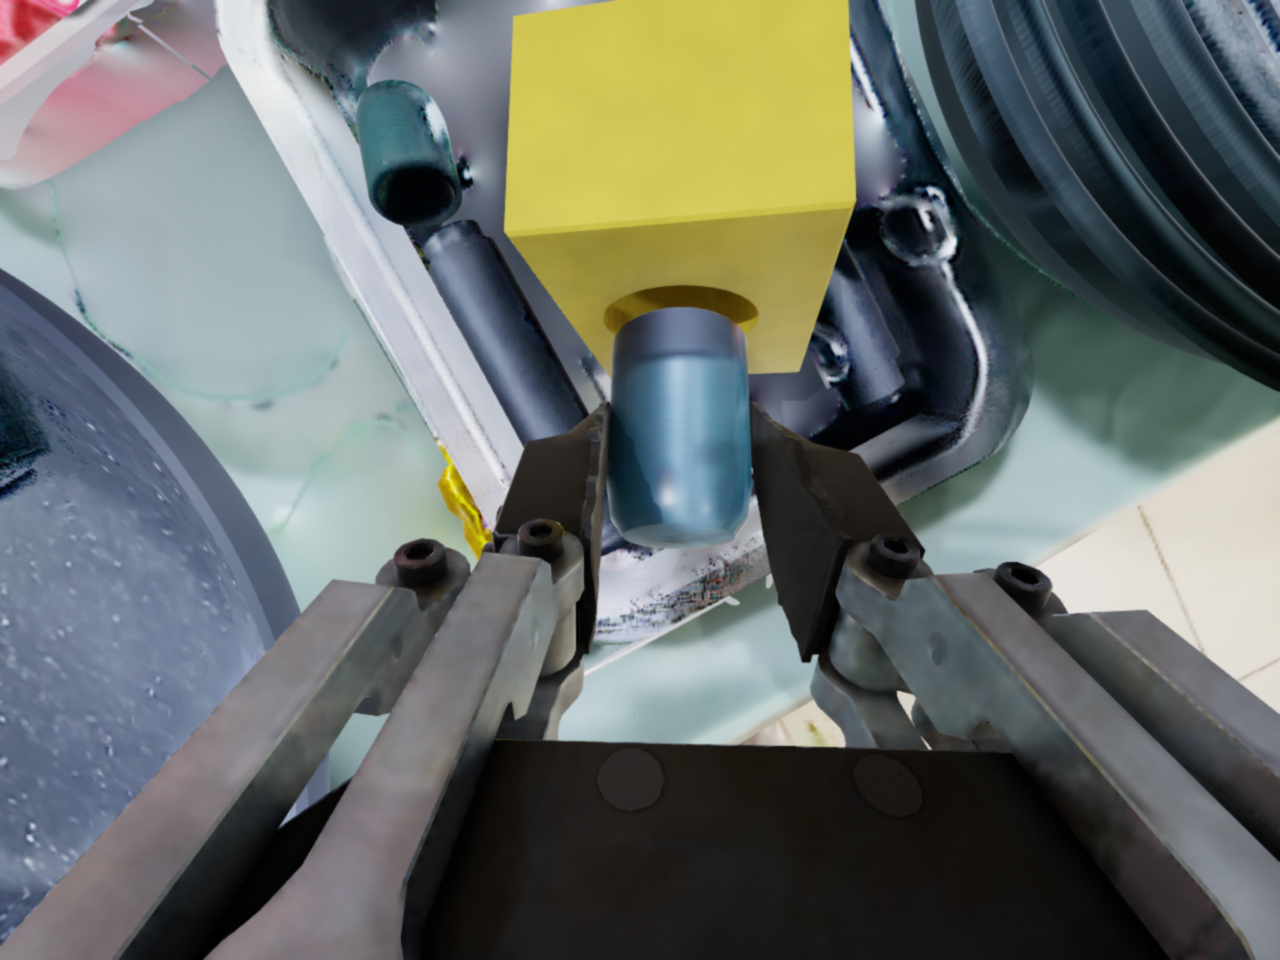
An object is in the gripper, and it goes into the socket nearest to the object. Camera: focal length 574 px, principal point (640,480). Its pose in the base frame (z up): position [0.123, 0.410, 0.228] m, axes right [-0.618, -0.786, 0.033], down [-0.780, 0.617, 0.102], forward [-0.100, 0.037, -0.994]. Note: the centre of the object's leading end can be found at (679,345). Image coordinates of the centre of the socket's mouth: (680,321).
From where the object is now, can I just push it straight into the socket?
Not yet. Swing the object's back end 11.2° further from the camera, pivoting on its leading end. Then guide it straight in.

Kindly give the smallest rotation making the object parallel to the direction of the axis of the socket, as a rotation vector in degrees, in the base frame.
[-7, -9, 1]

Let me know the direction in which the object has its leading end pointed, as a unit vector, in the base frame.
[0.69, -0.59, -0.41]

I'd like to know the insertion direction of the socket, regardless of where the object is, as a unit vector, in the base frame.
[0.75, -0.62, -0.23]

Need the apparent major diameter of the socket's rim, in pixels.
155

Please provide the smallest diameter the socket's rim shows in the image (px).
63

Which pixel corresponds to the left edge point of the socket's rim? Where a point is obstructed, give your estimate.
(603,322)

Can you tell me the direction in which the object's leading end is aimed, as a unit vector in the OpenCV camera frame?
[0.03, -0.95, 0.32]

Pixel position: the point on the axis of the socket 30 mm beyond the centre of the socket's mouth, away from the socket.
(679,450)

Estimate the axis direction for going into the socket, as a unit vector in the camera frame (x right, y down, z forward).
[0.01, -0.99, 0.13]

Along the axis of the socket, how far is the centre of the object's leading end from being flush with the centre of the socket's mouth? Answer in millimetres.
5.8 mm

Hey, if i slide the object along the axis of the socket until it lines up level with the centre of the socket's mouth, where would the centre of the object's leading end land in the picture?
(679,320)

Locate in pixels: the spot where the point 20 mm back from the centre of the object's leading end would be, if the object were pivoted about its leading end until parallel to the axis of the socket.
(679,431)
